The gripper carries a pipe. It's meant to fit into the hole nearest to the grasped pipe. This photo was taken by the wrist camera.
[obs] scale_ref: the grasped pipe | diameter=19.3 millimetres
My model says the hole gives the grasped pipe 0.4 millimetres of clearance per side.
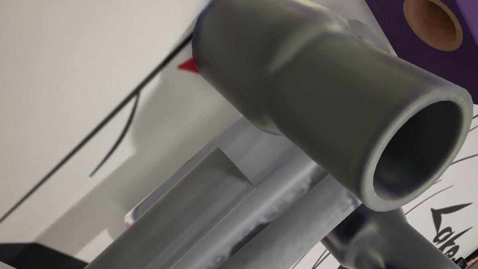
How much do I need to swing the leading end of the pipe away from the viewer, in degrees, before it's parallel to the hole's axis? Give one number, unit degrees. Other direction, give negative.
-2
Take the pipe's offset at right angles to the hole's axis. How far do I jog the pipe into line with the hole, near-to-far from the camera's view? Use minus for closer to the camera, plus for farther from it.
+3.8 mm
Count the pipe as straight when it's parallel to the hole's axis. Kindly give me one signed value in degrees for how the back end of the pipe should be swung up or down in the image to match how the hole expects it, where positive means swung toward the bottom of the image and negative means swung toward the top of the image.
-2°
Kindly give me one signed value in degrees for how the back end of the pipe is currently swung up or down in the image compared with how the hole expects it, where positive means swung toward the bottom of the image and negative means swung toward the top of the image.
+2°
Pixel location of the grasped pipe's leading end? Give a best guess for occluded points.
(236, 167)
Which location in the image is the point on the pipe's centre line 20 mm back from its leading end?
(192, 208)
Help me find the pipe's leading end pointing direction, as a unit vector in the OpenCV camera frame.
[0.73, -0.68, 0.06]
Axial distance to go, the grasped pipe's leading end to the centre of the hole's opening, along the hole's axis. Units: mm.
83.5 mm
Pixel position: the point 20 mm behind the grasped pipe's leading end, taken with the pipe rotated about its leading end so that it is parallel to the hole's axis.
(191, 206)
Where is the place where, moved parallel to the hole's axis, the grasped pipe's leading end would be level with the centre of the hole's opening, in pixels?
(423, 4)
